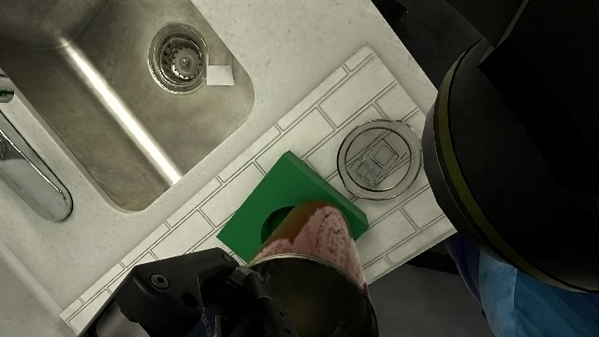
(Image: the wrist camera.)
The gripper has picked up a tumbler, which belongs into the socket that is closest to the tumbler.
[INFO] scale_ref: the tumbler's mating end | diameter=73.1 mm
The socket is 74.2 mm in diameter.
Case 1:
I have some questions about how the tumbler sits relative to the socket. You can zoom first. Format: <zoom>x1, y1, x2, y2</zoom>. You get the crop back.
<zoom>190, 87, 440, 337</zoom>
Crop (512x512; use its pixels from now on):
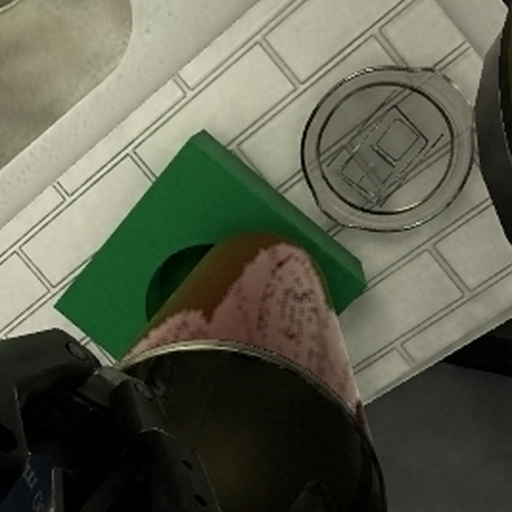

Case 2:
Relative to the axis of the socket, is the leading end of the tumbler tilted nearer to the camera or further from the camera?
Further

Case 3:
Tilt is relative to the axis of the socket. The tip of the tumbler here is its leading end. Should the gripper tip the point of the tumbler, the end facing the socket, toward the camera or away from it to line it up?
Toward the camera

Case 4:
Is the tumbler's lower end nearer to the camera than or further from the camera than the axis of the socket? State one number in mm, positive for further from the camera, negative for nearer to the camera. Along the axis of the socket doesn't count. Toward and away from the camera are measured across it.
-19.6

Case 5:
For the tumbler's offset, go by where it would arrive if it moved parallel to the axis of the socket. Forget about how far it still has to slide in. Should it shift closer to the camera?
No

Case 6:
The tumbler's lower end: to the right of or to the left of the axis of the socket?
Right
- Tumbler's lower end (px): (259, 296)
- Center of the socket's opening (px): (212, 310)
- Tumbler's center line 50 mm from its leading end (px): (250, 341)
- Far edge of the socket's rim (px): (195, 370)
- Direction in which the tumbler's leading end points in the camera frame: [0.14, -0.15, 0.98]
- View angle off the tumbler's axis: 22 degrees
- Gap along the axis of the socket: 8.2 mm
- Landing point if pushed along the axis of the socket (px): (260, 289)
